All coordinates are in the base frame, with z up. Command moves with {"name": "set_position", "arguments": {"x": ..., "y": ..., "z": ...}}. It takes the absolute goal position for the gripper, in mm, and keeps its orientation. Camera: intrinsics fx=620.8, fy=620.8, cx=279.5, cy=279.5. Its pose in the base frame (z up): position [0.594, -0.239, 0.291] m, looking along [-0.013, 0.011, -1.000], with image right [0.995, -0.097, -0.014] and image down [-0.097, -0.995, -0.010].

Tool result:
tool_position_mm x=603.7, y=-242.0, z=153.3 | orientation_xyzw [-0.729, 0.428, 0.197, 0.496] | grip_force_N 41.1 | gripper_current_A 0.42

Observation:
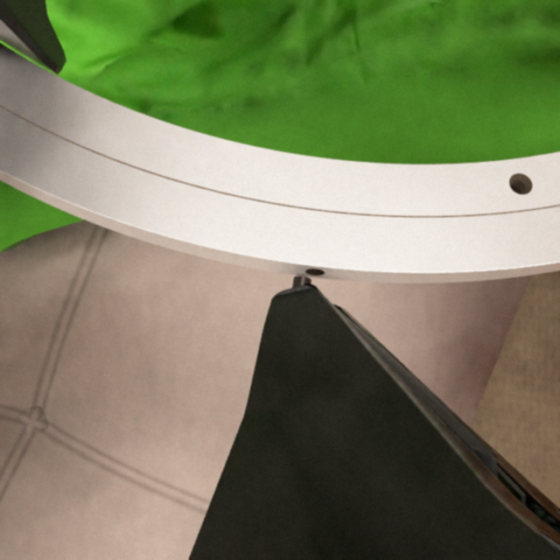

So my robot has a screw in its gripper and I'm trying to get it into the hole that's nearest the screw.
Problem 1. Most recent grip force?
41.1 N
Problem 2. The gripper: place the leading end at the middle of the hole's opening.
{"name": "set_position", "arguments": {"x": 606.7, "y": -240.7, "z": 155.0}}
